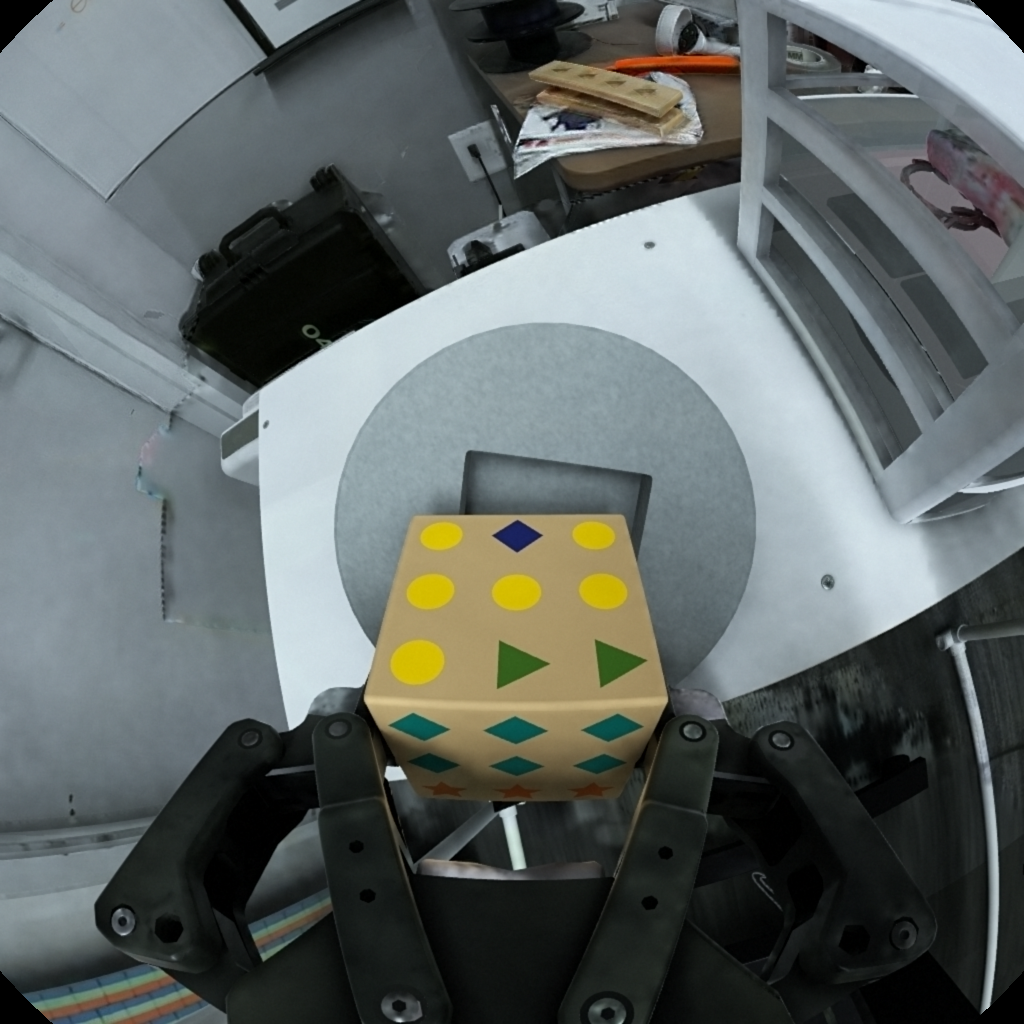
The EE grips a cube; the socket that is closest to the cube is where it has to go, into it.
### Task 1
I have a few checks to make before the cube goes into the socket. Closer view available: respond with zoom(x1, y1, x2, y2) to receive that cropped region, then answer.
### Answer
zoom(350, 350, 830, 830)
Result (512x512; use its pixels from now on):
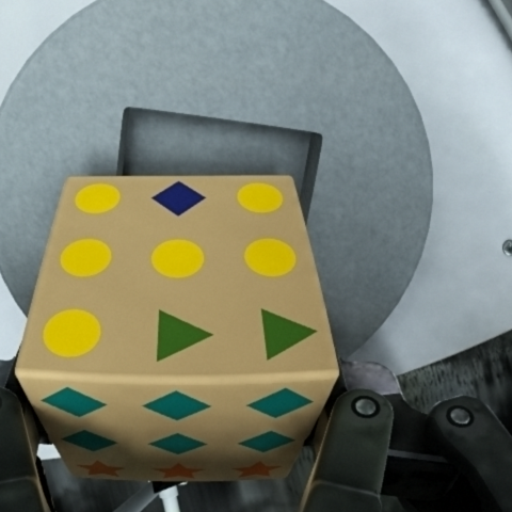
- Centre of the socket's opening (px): [210, 216]
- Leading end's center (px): [180, 253]
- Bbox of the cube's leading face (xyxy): [65, 172, 292, 311]
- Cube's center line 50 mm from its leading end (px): [178, 412]
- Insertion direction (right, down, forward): [0.04, -0.23, 0.97]
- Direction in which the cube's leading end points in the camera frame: [0.02, -0.61, 0.80]
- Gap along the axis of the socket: 14.0 mm
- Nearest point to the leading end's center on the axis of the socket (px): [212, 231]
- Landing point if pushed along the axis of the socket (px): [181, 236]

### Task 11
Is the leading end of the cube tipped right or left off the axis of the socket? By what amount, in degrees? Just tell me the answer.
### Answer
Left, 1 degree

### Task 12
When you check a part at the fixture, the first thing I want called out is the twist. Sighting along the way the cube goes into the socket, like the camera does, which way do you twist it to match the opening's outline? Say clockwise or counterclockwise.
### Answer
clockwise

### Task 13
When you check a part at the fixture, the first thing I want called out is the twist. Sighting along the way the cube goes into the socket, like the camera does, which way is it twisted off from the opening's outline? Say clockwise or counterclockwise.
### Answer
counterclockwise

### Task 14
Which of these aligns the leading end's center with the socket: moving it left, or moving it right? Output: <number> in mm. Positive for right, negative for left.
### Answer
9.1

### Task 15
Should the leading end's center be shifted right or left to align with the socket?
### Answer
Right

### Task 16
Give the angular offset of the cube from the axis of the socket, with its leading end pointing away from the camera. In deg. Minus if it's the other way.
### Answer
-24

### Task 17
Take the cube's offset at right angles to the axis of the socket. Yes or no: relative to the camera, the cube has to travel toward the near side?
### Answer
Yes

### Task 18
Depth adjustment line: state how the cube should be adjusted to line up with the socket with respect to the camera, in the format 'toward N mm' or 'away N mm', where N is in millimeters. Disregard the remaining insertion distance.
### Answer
toward 6.5 mm
